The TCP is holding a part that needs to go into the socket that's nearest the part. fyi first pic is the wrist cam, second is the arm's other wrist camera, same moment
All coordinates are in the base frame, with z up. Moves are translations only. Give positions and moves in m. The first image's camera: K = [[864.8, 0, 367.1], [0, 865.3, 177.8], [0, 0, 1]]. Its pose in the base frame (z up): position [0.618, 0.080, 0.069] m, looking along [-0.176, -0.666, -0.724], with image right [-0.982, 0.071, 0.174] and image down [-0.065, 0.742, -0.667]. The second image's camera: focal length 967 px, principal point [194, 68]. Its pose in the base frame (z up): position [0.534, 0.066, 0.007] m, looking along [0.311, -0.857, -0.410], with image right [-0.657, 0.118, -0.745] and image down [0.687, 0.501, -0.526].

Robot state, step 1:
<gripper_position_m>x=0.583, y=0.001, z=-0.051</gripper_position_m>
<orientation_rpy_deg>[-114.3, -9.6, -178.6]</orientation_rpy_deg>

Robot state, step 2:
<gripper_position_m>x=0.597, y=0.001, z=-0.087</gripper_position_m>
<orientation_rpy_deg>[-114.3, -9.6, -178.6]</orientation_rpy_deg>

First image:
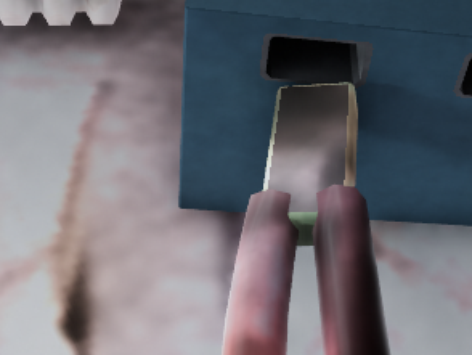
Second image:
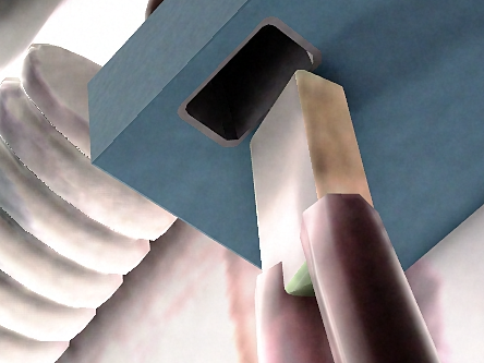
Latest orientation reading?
[-114.3, -9.6, -178.6]
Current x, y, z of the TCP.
x=0.597, y=0.001, z=-0.087
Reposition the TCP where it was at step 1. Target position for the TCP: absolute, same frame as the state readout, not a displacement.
x=0.583, y=0.001, z=-0.051
